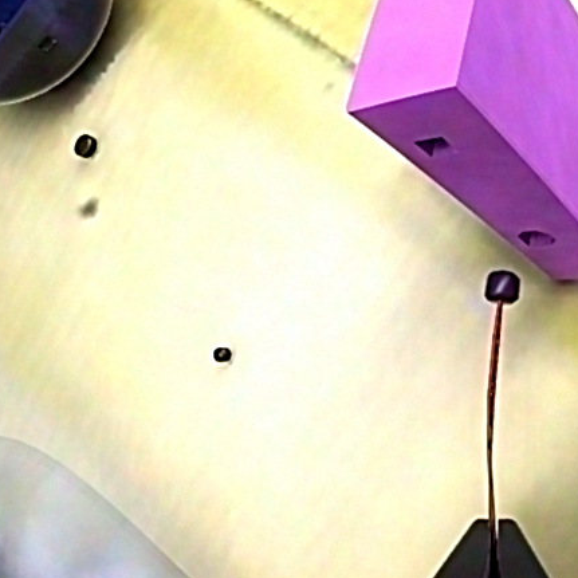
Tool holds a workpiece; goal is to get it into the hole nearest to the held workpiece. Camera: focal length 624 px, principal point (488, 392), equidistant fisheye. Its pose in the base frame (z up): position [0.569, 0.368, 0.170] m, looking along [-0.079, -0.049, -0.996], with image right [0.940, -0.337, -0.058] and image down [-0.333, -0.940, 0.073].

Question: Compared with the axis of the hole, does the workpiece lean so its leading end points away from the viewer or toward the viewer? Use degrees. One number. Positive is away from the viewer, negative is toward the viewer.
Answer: 0
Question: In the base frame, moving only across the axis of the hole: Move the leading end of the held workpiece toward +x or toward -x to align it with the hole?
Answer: +x
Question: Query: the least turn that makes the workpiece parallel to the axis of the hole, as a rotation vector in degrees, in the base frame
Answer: [0, -1, -3]
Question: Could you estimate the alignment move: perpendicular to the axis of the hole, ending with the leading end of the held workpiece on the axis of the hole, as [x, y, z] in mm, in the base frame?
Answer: [5.0, -2.2, 1.6]
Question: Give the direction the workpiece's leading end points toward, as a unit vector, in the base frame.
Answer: [0.39, 0.90, -0.21]
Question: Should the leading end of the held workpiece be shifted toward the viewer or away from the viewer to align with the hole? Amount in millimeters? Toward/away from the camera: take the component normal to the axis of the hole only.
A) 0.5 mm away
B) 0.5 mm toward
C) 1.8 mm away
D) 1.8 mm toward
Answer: D
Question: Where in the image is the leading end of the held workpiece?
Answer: (503, 274)
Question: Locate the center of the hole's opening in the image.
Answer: (538, 239)
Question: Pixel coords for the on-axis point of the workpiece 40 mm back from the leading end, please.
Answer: (485, 497)
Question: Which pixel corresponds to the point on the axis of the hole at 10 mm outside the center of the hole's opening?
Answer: (531, 291)
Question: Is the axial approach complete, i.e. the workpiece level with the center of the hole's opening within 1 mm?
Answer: No
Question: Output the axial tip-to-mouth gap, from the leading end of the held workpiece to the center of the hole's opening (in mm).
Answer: 7.0 mm
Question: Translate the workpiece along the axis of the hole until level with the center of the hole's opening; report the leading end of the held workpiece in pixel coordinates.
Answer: (508, 238)
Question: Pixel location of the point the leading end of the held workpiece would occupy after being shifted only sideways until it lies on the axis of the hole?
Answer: (533, 275)
